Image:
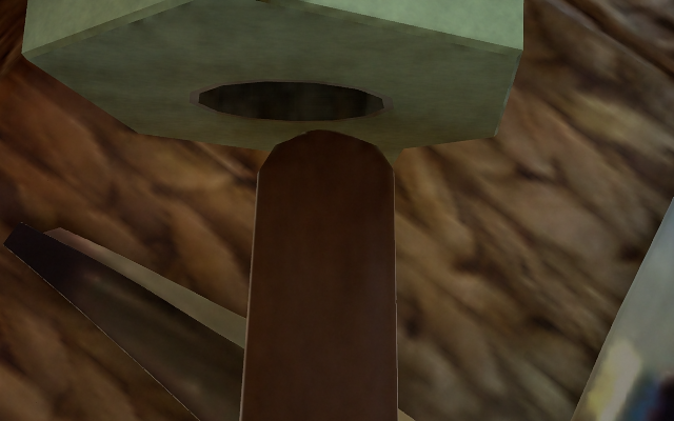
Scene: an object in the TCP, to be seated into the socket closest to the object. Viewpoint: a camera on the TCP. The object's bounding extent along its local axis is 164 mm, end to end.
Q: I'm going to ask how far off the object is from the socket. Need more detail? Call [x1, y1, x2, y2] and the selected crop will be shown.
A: [60, 21, 460, 421]
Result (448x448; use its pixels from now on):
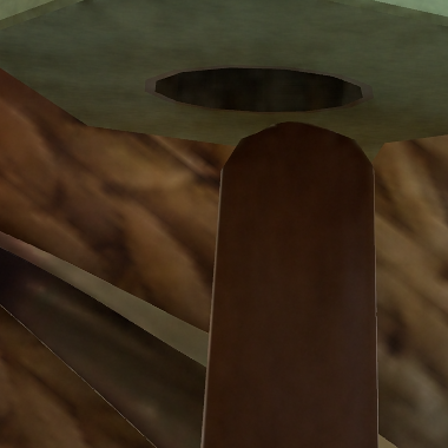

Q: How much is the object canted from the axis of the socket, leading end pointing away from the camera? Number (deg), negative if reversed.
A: 2

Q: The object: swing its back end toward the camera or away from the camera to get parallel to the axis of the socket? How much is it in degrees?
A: 2 degrees away

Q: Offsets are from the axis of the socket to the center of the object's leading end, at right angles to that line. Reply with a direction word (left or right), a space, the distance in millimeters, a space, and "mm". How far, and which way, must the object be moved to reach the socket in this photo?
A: left 4.8 mm

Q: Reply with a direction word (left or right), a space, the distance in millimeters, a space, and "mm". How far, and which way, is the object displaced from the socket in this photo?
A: right 4.8 mm

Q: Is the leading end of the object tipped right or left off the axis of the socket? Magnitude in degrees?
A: 1 degree left

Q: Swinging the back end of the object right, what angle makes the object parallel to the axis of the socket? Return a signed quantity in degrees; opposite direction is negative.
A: -1

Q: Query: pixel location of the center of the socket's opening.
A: (256, 91)

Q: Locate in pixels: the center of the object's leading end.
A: (297, 135)

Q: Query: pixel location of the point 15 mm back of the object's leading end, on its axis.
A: (293, 272)

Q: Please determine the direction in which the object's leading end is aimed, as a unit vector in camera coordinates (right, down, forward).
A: [0.03, -0.98, 0.19]

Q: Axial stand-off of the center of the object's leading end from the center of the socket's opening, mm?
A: 4.7 mm

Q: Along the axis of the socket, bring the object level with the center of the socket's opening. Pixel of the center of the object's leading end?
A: (299, 94)

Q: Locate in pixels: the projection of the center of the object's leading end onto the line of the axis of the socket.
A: (253, 133)
